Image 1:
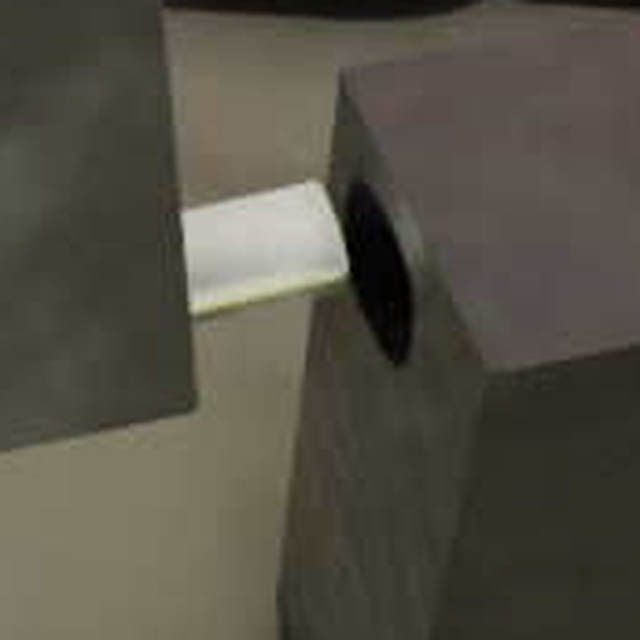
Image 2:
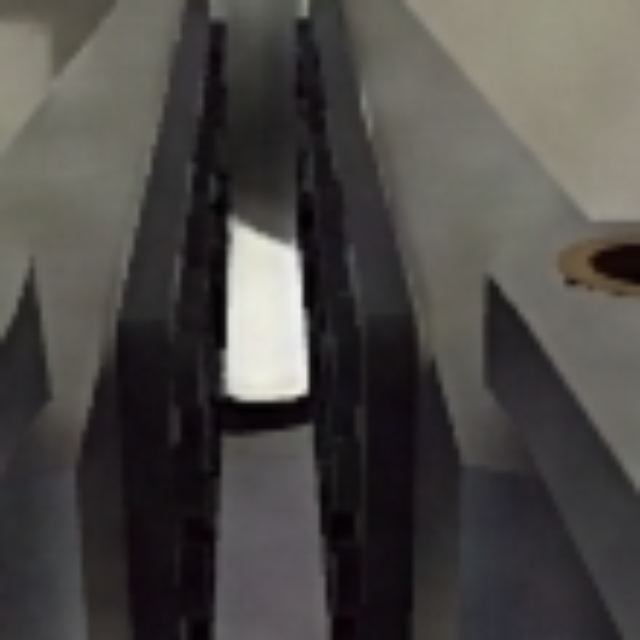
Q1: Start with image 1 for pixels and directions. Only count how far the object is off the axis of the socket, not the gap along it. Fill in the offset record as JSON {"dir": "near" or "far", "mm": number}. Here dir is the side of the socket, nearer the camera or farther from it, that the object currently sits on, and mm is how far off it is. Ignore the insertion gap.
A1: {"dir": "near", "mm": 3}
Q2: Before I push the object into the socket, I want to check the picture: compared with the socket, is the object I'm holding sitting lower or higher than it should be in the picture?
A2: higher
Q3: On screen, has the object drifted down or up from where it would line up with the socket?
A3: Up
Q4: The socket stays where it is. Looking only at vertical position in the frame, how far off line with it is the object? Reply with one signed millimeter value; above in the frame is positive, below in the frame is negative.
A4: +3 mm
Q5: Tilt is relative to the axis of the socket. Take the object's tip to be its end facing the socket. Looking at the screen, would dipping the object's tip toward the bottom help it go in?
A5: Yes
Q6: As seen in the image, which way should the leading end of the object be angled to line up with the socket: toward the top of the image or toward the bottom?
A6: bottom
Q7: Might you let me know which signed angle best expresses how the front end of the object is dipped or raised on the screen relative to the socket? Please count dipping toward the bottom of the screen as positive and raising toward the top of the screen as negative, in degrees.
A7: -3°
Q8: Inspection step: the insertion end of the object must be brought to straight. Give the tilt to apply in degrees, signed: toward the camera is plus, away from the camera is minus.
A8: -9°
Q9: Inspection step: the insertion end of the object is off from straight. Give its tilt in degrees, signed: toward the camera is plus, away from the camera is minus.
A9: 9°
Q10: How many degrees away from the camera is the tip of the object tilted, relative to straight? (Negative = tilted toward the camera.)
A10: -9°
